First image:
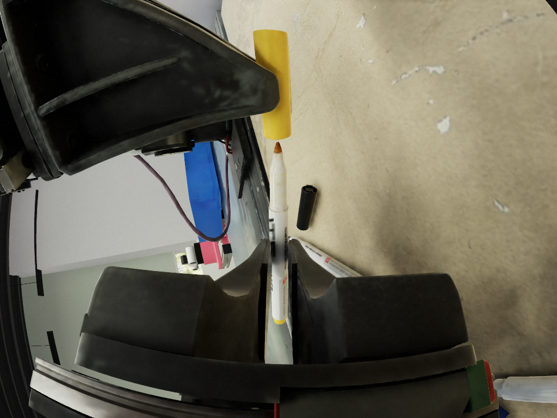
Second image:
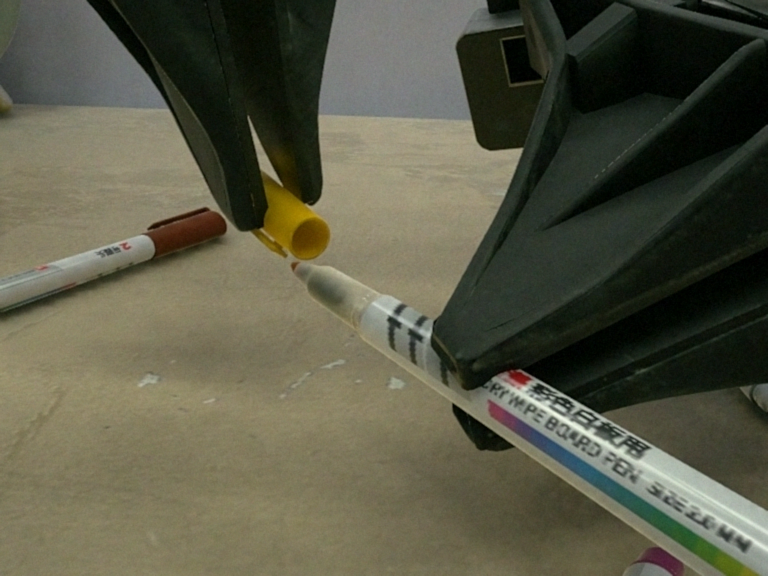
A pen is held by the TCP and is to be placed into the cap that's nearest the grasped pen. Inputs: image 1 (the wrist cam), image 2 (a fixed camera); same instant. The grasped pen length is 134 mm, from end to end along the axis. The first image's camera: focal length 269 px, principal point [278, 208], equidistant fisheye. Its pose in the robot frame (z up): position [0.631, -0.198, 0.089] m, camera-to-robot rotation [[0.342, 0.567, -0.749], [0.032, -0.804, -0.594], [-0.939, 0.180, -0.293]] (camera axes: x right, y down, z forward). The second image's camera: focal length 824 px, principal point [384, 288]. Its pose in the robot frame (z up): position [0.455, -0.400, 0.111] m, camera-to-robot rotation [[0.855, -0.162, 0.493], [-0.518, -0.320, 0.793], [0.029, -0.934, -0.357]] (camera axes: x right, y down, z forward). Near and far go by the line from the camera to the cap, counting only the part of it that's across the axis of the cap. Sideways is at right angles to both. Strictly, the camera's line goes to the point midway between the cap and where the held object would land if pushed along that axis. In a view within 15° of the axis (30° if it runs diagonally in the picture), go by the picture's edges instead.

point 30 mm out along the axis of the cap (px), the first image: [282, 195]
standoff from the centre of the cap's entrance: 7 mm
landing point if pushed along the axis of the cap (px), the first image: [276, 127]
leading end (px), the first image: [277, 142]

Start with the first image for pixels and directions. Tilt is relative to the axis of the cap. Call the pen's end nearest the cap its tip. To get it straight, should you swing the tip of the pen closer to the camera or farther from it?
closer

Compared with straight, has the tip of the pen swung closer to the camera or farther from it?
farther
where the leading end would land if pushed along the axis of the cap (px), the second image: [279, 252]
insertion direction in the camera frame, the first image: [-0.07, -0.78, -0.62]
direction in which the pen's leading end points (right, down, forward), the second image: [-0.57, -0.33, 0.75]
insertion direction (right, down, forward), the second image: [-0.51, -0.42, 0.75]
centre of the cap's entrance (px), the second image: [309, 239]
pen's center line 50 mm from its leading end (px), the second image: [431, 351]
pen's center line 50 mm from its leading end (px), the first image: [278, 232]

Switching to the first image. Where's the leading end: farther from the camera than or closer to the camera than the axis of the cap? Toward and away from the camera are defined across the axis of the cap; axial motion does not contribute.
farther
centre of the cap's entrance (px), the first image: [277, 134]
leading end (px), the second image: [292, 264]
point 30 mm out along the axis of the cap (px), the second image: [375, 294]

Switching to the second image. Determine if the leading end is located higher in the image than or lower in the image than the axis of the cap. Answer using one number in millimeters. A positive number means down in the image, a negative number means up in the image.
7

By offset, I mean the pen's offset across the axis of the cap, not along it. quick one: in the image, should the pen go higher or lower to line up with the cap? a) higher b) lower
a
